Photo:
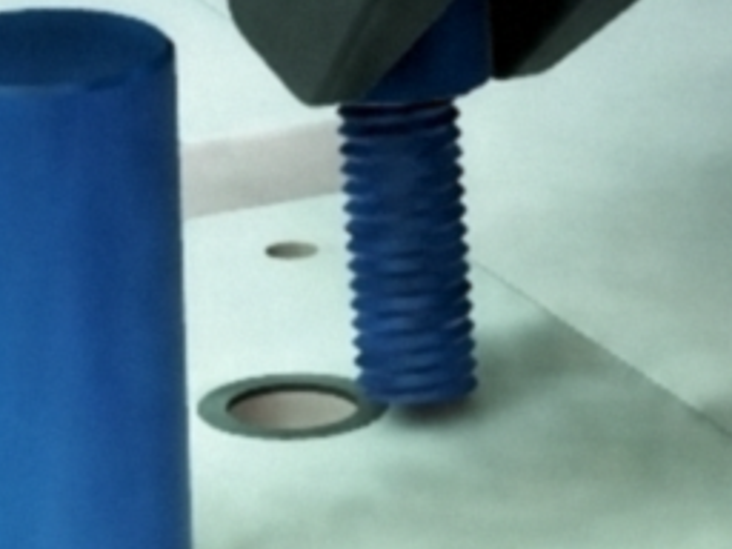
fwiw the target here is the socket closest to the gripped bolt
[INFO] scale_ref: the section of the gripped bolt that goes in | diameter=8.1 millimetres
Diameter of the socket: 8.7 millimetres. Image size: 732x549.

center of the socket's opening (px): (292, 405)
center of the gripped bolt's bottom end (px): (417, 388)
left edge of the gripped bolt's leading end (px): (355, 392)
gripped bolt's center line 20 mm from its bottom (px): (396, 91)
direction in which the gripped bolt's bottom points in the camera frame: [0.08, 0.96, 0.28]
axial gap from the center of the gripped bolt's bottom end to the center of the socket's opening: 1.7 mm
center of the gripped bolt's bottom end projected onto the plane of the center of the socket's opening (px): (417, 413)
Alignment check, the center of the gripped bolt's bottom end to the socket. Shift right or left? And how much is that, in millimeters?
left, 8.3 mm
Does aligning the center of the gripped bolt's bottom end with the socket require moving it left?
yes
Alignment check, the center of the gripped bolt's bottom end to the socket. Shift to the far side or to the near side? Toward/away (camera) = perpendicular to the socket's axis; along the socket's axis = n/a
far side
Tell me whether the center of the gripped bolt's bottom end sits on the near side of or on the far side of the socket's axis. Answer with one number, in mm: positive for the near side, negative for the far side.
+2.1
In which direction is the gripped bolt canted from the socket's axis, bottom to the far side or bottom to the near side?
near side
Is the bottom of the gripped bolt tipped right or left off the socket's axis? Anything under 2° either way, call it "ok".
right
